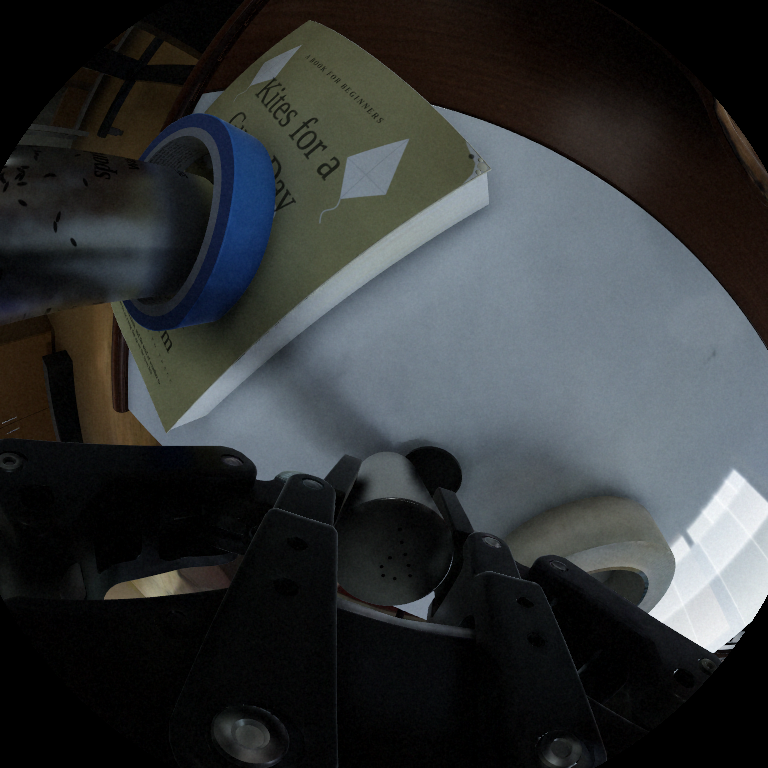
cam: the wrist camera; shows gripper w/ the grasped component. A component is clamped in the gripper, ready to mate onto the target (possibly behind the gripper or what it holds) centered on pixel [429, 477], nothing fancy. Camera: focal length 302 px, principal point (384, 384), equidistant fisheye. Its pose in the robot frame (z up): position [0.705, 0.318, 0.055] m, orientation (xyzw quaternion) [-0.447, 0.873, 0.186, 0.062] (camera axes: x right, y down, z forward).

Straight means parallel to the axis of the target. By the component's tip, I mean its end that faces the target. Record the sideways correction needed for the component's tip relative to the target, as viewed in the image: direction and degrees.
Right, 9.2°
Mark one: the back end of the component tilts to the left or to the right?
right
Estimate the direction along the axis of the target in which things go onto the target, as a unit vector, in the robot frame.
[0.00, 0.00, -1.00]
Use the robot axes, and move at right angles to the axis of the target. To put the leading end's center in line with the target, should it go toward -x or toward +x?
-x
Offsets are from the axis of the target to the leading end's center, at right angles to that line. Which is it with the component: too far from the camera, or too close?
Too far from the camera, 6 mm.
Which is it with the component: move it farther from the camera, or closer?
Move it closer to the camera, 6 mm.
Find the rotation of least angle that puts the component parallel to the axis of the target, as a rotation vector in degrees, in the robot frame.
[-25, -7, 0]
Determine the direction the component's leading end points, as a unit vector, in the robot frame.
[-0.12, 0.43, -0.90]
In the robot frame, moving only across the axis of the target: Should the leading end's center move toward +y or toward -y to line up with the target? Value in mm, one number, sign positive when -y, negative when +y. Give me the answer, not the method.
16
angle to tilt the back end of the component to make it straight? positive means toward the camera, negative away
-24.8°
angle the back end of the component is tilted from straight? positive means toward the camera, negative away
+24.8°
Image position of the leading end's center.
(386, 483)
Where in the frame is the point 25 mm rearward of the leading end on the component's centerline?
(387, 497)
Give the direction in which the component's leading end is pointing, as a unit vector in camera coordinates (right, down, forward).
[0.00, 0.08, 1.00]
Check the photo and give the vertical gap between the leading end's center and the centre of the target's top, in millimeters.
9
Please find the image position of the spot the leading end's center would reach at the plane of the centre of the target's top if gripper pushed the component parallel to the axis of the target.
(391, 473)
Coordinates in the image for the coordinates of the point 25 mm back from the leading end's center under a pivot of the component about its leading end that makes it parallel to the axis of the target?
(370, 514)
